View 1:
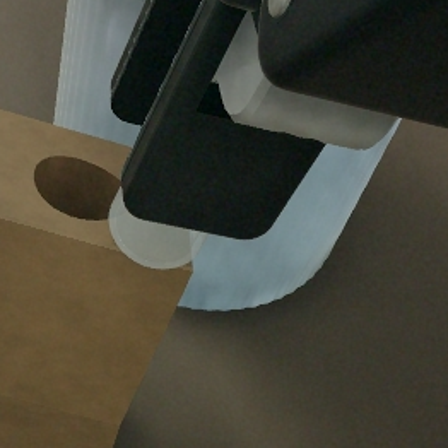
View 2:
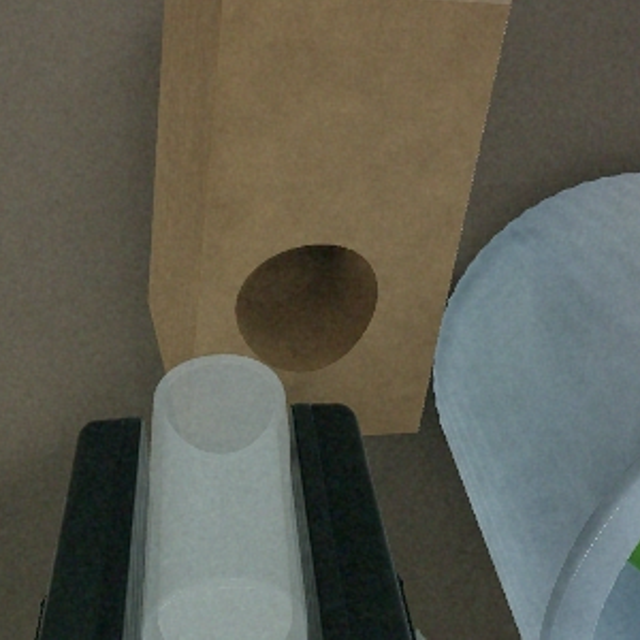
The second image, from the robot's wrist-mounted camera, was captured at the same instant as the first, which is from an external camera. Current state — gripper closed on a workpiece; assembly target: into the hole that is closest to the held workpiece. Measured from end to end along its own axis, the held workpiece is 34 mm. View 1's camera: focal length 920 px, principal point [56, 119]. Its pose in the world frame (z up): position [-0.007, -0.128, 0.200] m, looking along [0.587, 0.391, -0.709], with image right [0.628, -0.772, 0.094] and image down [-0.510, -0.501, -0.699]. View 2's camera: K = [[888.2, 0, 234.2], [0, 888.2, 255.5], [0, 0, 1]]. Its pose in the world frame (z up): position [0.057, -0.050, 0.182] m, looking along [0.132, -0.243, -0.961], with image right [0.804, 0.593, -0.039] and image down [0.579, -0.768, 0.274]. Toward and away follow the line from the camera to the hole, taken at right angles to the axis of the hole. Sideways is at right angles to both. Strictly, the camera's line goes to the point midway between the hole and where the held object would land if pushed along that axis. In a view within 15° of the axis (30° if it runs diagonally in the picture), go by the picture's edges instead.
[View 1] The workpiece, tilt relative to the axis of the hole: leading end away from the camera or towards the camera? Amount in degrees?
Away, 10 degrees
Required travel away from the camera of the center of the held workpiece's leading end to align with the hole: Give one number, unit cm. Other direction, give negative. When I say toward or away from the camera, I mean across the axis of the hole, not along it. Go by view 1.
+0.8
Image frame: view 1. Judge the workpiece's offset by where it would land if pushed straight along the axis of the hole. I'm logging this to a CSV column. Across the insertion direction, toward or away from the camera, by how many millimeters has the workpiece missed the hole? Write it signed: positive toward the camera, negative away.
8
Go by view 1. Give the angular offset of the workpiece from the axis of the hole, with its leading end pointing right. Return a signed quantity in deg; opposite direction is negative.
-3
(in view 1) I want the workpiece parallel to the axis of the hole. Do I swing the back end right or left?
Left
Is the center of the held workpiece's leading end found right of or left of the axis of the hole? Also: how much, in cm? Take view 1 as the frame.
Right, 1.4 cm
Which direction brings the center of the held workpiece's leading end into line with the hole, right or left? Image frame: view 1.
Left
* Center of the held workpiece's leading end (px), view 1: [153, 230]
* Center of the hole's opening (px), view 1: [81, 187]
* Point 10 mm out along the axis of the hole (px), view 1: [99, 140]
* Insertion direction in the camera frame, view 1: [-0.28, 0.82, 0.50]
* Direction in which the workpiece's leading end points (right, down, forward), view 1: [-0.27, 0.72, 0.64]
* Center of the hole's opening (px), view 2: [308, 308]
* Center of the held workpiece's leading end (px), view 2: [220, 407]
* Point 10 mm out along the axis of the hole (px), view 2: [333, 353]
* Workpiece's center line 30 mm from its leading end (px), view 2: [225, 605]
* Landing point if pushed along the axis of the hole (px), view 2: [216, 395]
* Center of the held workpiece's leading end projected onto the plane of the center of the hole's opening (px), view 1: [148, 242]
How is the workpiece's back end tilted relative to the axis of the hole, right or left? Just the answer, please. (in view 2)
Left
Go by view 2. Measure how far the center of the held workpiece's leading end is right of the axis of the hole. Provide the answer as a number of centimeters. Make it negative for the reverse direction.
-1.4
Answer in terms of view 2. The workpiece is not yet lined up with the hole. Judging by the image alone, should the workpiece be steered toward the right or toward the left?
Toward the right
